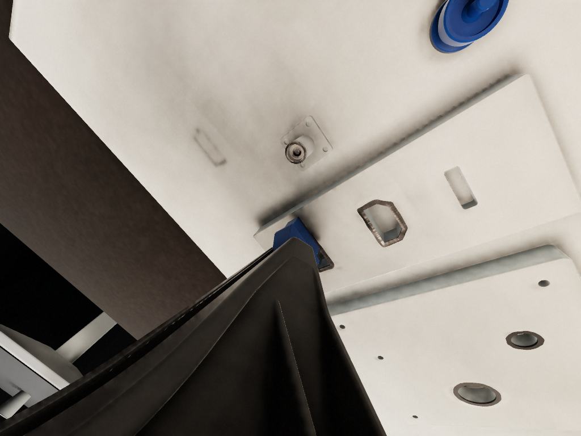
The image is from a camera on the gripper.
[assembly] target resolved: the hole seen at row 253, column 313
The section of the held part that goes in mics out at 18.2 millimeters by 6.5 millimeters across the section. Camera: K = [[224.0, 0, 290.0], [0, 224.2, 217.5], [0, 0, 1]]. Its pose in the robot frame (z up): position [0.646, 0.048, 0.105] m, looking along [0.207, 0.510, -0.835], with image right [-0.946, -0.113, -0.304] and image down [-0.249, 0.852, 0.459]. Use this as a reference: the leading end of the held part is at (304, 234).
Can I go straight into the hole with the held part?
Not yet. Shift the held part 8 mm right and 10 mm farther from the camera. Then guide it straight in.
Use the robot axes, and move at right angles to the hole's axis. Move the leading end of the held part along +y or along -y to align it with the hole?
+y
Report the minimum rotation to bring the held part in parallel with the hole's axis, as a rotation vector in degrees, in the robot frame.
[0, -1, 0]
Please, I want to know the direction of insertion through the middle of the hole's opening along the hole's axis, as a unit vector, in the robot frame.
[0.00, 0.00, -1.00]
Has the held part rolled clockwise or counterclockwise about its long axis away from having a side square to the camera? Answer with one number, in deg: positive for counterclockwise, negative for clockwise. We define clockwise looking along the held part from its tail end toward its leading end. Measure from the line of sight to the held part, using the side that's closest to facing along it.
-31
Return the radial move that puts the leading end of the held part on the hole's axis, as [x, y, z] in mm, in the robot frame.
[-6.2, 11.5, 0.0]
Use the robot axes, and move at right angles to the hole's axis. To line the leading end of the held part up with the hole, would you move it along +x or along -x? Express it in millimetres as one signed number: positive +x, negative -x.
-6
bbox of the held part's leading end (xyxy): [287, 216, 320, 251]
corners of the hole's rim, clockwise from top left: (297, 242), (308, 236), (330, 264), (318, 269)
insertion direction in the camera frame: [0.30, -0.46, 0.83]
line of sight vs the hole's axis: 39 degrees
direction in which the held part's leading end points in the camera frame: [0.32, -0.45, 0.83]
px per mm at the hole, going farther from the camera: 1.5
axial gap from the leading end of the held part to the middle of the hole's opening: 3 mm
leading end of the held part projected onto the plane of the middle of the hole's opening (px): (305, 231)
